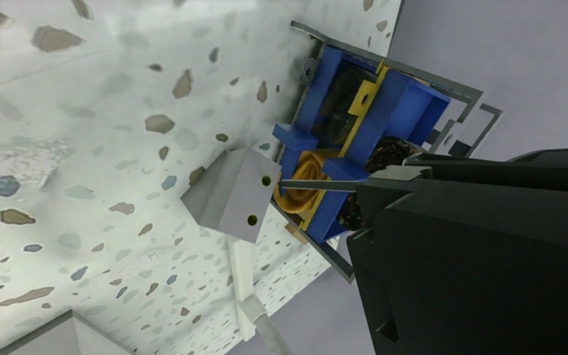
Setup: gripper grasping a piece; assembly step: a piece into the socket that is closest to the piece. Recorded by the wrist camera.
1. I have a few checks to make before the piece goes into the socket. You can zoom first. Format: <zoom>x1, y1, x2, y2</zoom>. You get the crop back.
<zoom>230, 120, 330, 220</zoom>
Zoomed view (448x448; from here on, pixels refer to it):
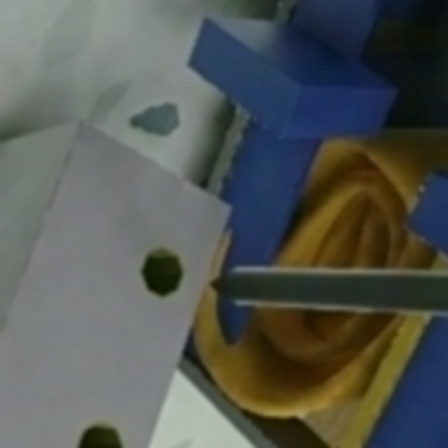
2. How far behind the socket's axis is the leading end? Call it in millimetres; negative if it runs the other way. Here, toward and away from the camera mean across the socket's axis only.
2.8
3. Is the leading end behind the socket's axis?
Yes
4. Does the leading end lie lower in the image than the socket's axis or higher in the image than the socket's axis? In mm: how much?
Lower, 3.0 mm
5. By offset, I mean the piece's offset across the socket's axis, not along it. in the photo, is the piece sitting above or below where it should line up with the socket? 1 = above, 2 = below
2
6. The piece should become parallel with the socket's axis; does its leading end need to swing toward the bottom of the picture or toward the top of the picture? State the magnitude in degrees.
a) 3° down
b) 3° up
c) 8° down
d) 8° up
a
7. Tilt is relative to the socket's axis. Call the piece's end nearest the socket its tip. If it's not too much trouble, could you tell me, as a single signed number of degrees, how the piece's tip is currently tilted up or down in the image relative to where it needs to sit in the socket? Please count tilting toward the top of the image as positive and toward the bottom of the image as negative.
+3°
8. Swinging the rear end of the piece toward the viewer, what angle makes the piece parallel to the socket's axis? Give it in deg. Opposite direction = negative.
1
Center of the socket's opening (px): (162, 272)
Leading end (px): (213, 284)
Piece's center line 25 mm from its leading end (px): (302, 288)
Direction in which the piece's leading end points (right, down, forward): [-0.62, 0.00, 0.79]
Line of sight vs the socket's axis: 33°
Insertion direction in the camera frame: [-0.60, 0.05, 0.80]
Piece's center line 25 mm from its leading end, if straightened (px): (299, 279)
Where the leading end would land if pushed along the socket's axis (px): (175, 286)
